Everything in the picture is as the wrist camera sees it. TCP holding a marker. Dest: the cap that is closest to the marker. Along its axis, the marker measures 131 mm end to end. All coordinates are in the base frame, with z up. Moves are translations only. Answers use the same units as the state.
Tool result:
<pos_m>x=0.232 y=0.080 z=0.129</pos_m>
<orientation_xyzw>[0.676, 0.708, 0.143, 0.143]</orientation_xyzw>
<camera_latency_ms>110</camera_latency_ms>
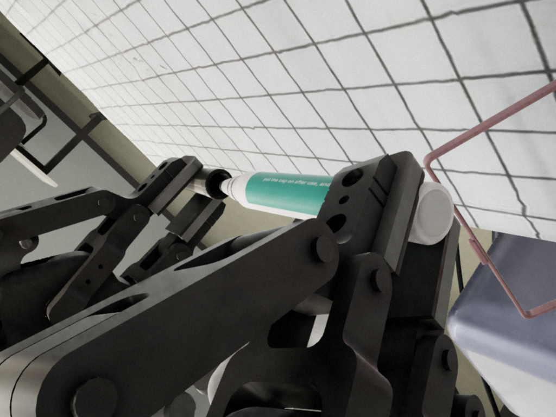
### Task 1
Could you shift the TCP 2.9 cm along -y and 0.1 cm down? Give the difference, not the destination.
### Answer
x=0.000 y=-0.029 z=-0.001
